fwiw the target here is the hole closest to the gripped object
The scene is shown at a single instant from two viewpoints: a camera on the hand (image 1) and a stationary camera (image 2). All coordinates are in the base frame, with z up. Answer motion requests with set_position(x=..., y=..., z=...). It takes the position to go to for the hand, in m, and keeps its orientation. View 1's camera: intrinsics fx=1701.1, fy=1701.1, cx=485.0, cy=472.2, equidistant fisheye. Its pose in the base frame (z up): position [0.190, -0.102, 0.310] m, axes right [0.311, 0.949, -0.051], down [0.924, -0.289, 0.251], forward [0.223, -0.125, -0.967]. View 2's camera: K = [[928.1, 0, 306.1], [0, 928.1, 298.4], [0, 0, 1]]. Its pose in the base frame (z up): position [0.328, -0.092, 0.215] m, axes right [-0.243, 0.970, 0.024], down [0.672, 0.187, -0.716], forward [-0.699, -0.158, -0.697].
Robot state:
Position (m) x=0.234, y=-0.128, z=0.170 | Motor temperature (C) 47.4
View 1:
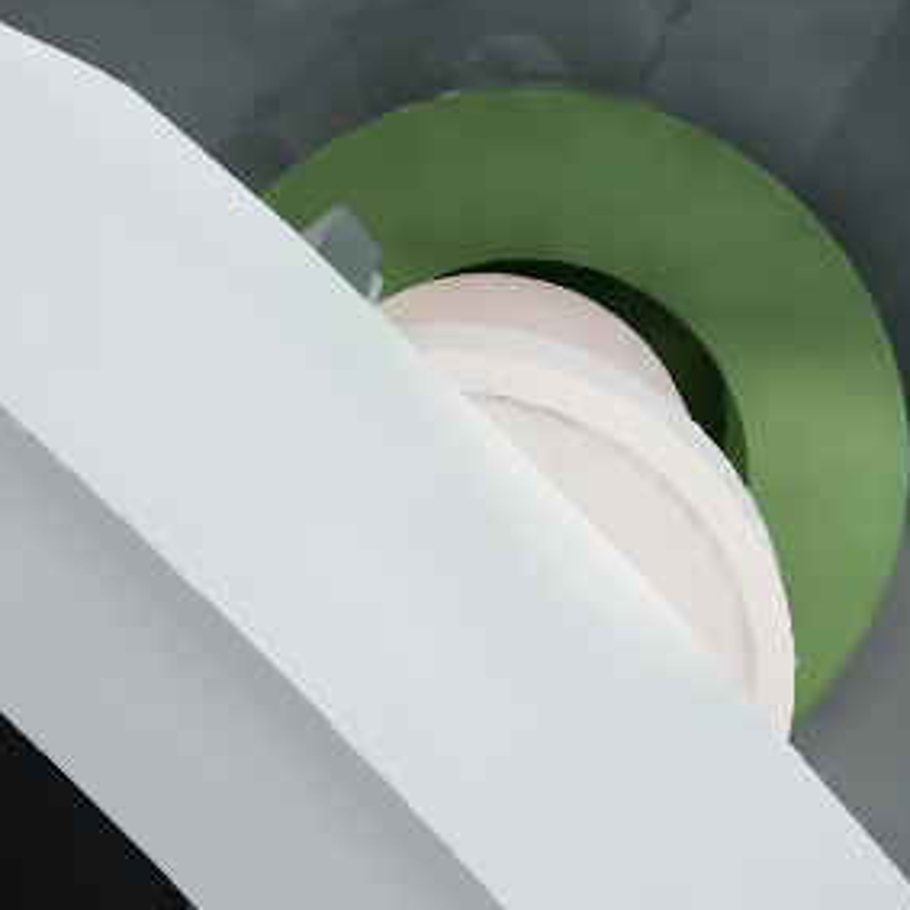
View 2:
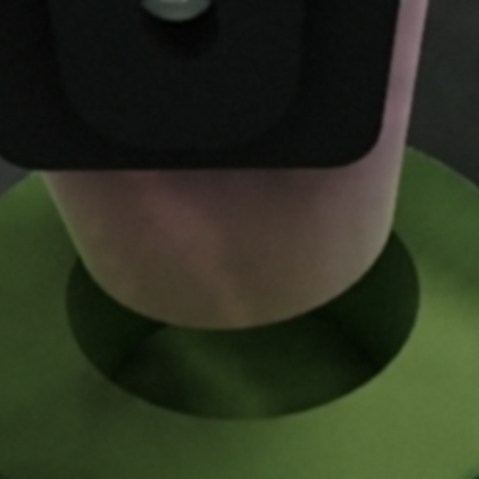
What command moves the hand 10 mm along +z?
set_position(x=0.234, y=-0.128, z=0.180)

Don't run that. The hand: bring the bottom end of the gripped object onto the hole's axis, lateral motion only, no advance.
set_position(x=0.238, y=-0.126, z=0.170)

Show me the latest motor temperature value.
47.4 C
